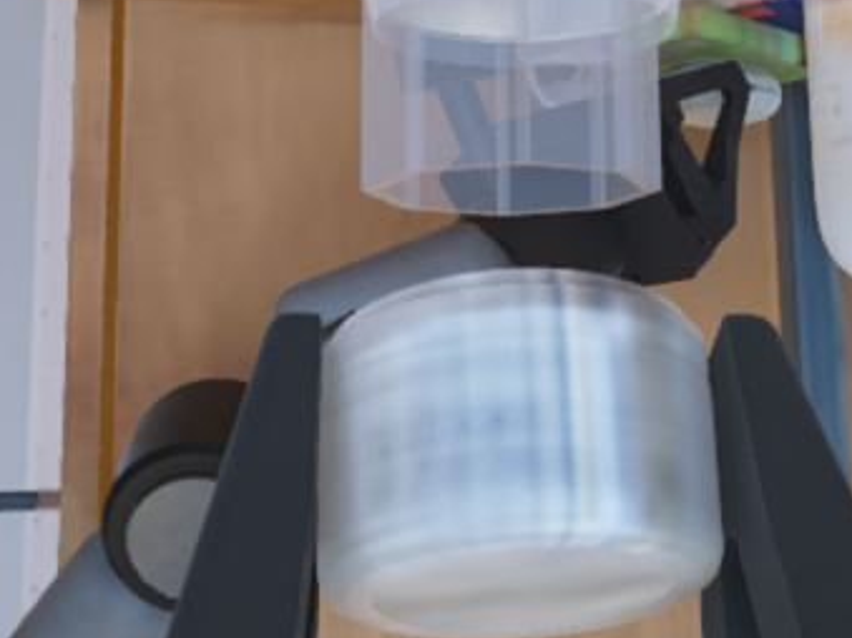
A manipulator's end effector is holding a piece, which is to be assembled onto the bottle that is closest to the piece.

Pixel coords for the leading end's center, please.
(509, 339)

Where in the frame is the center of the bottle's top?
(512, 190)

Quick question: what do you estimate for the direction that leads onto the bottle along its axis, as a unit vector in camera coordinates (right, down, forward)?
[-0.03, -0.97, 0.24]

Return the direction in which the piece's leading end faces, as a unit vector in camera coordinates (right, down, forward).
[-0.08, -0.86, 0.51]

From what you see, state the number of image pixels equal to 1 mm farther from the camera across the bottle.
2.3

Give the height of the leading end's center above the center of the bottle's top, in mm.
12.5

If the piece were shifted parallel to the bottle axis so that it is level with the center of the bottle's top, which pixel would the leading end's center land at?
(508, 176)

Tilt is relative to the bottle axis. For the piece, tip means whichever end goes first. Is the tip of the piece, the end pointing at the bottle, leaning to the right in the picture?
No

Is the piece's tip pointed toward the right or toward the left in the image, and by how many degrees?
Toward the left, 2°

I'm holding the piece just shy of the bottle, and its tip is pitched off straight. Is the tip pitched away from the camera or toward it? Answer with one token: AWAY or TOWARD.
AWAY

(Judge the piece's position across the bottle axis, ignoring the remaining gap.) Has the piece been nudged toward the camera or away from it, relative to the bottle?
Toward it

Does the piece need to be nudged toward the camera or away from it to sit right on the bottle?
Away from it
